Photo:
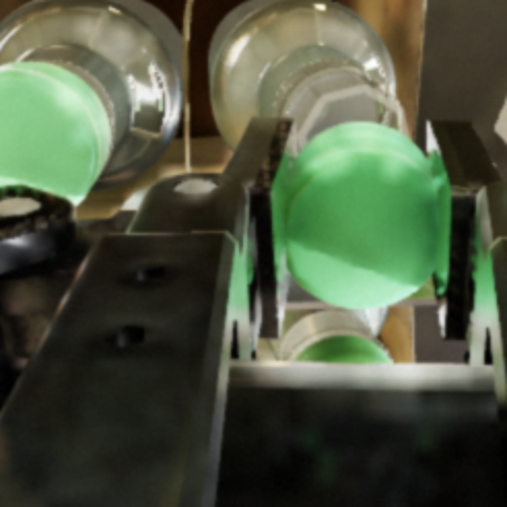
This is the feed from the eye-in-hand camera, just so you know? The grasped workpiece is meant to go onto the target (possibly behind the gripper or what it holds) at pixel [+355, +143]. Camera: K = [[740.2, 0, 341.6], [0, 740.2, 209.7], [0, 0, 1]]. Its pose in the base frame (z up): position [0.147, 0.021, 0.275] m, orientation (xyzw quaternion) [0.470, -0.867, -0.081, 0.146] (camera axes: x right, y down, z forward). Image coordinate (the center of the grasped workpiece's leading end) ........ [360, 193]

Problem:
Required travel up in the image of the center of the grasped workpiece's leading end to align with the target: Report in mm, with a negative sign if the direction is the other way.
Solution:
7.7
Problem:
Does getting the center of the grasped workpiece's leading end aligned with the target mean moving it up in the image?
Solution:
yes
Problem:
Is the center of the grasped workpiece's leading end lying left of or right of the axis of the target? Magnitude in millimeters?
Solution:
left, 0.2 mm
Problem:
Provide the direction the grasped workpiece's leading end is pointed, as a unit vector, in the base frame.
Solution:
[-0.03, -0.21, -0.98]
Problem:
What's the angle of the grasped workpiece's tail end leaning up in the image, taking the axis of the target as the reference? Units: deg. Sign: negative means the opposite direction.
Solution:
-4.8
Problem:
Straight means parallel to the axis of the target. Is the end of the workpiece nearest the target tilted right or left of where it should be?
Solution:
right
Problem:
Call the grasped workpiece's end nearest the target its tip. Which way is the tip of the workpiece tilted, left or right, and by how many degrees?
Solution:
Right, 10.9 degrees
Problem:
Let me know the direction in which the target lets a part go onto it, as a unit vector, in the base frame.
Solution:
[0.00, 0.00, -1.00]
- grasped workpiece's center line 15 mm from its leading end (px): [361, 227]
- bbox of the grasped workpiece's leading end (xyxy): [286, 120, 434, 261]
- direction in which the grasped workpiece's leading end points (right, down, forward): [0.01, -0.36, 0.93]
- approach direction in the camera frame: [-0.18, -0.28, 0.94]
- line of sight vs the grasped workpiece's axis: 19.8°
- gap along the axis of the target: 5.2 mm
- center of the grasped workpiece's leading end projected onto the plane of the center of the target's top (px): [354, 186]
